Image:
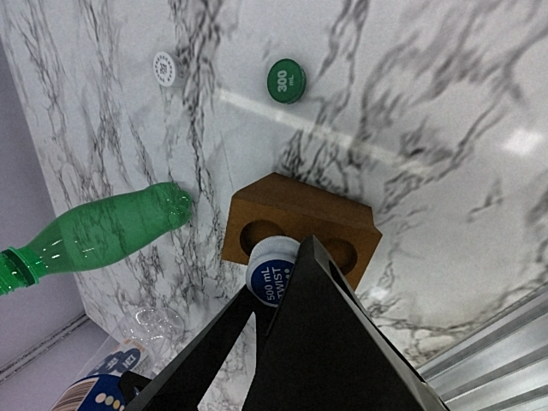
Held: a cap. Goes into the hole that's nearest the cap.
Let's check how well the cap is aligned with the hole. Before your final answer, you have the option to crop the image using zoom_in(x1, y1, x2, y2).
zoom_in(220, 170, 370, 320)
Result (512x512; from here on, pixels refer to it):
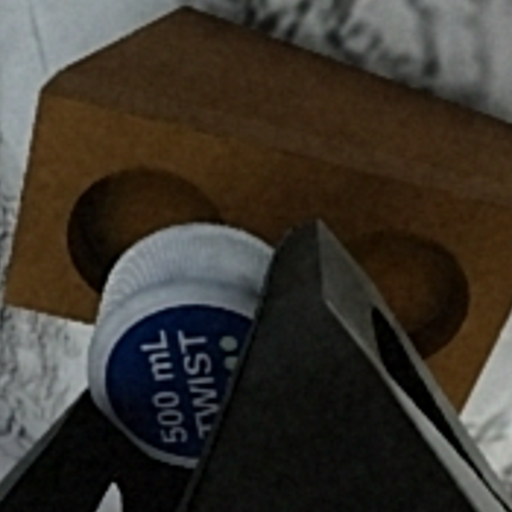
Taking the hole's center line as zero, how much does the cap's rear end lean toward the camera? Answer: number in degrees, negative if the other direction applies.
0
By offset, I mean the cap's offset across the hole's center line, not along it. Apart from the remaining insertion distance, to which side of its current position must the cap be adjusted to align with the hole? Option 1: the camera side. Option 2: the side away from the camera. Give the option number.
2
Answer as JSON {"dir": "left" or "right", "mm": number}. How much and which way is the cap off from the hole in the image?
{"dir": "right", "mm": 11.6}
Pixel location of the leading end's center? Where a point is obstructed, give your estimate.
[203, 312]
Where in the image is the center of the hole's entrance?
[146, 242]
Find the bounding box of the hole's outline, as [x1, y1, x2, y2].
[67, 168, 226, 310]
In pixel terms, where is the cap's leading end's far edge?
[188, 392]
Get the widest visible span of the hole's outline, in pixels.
161 px
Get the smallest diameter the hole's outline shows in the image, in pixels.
141 px
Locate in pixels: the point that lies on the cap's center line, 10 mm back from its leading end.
[200, 357]
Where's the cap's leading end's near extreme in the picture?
[219, 224]
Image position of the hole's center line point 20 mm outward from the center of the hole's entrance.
[131, 300]
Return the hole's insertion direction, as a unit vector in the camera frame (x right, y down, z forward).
[0.07, -0.32, 0.94]
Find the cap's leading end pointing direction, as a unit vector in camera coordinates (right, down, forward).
[0.06, -0.33, 0.94]
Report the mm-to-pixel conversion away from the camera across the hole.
4.4
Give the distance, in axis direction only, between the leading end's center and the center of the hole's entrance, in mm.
30.4 mm
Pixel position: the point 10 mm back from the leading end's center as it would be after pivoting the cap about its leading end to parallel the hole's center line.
[200, 356]
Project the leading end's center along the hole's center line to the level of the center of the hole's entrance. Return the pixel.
[209, 219]
